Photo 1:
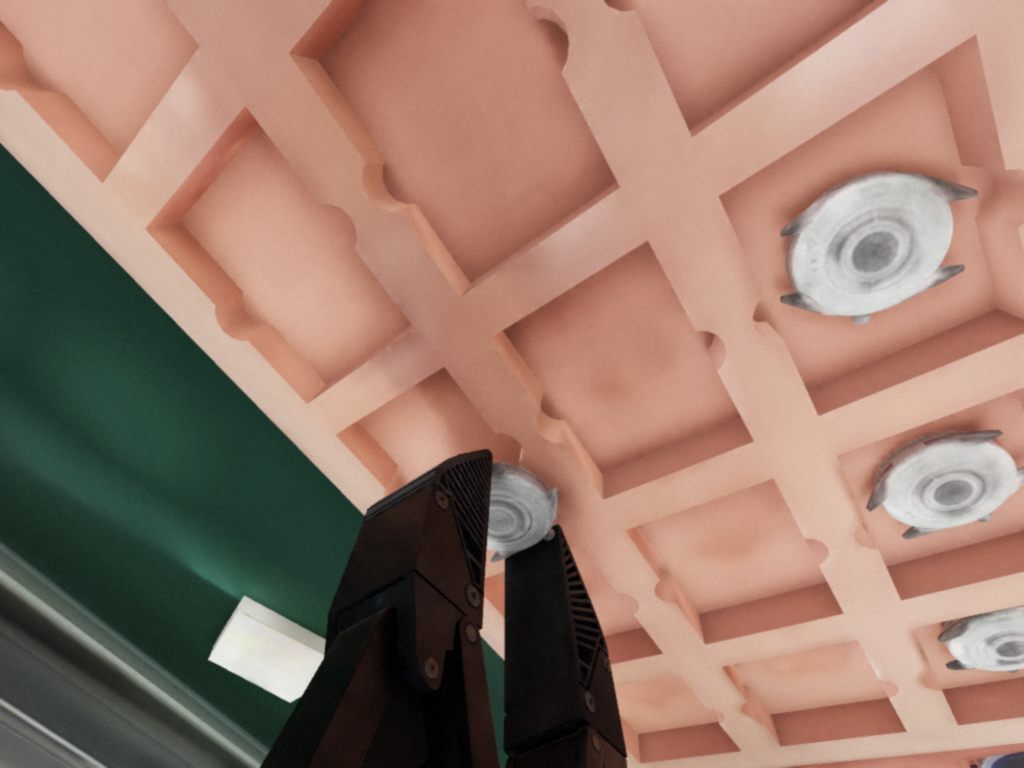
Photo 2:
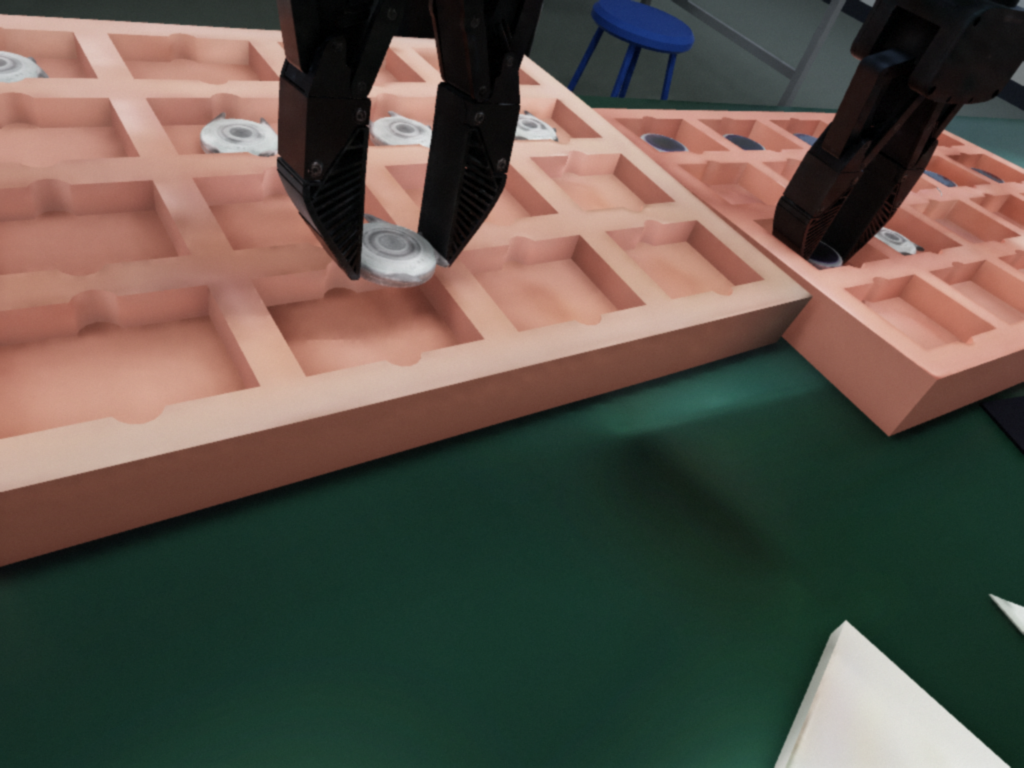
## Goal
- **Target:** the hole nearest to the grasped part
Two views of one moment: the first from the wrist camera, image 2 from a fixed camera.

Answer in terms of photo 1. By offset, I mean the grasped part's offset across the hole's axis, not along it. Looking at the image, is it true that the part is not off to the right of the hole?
No
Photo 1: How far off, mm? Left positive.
-24 mm
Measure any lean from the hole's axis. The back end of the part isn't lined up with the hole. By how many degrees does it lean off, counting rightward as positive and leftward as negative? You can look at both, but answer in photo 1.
+3°
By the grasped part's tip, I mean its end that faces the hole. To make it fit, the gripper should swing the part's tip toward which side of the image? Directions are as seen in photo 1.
Right
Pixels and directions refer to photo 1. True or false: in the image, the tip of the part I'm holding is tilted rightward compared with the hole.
False
